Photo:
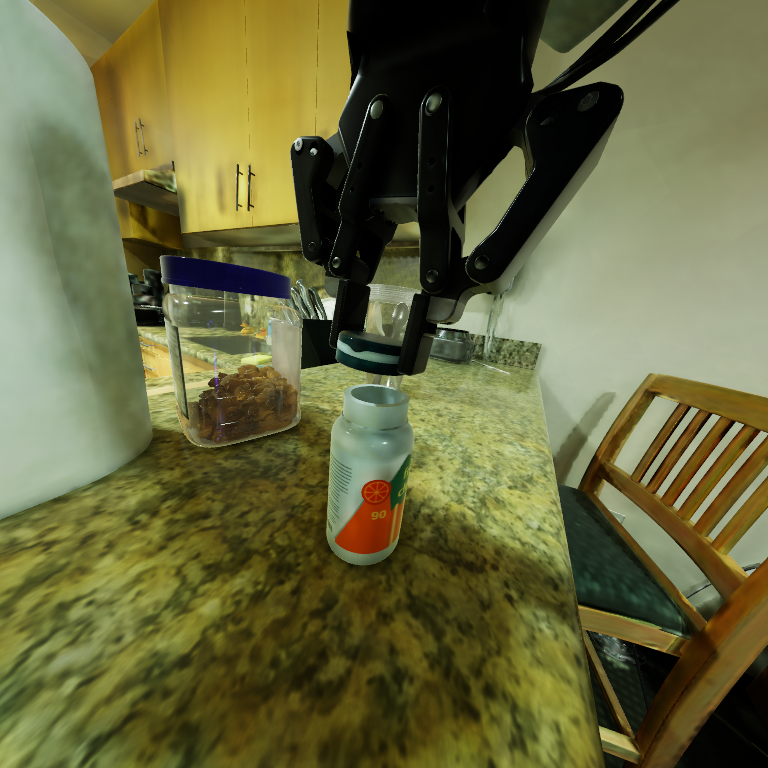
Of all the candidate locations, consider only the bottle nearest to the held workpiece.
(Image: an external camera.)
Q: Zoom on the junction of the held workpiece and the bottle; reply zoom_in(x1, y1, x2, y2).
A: zoom_in(310, 300, 440, 430)
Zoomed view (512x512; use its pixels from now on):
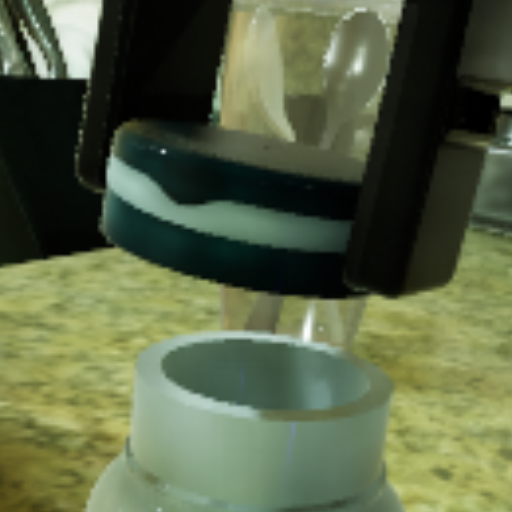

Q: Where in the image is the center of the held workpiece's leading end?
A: (247, 252)

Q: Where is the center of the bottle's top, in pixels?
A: (265, 369)

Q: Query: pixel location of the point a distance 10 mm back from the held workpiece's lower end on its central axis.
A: (260, 182)

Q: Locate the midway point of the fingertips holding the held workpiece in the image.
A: (255, 243)

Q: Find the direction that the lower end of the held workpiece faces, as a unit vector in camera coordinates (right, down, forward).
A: [-0.20, 0.94, 0.29]

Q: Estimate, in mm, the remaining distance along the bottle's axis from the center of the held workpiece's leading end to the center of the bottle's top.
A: 18.1 mm

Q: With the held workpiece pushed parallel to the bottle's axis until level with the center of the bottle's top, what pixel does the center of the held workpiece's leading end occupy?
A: (234, 374)

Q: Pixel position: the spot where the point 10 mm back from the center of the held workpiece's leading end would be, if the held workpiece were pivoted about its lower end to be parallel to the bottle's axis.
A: (254, 181)

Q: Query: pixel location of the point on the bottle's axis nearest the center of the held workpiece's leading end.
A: (279, 250)

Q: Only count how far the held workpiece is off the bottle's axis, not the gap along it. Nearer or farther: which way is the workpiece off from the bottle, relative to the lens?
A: Nearer

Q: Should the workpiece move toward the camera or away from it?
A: away

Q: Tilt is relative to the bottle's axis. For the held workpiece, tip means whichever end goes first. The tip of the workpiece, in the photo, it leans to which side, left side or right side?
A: left

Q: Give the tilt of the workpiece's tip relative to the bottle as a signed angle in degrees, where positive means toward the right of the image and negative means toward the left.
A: -5°
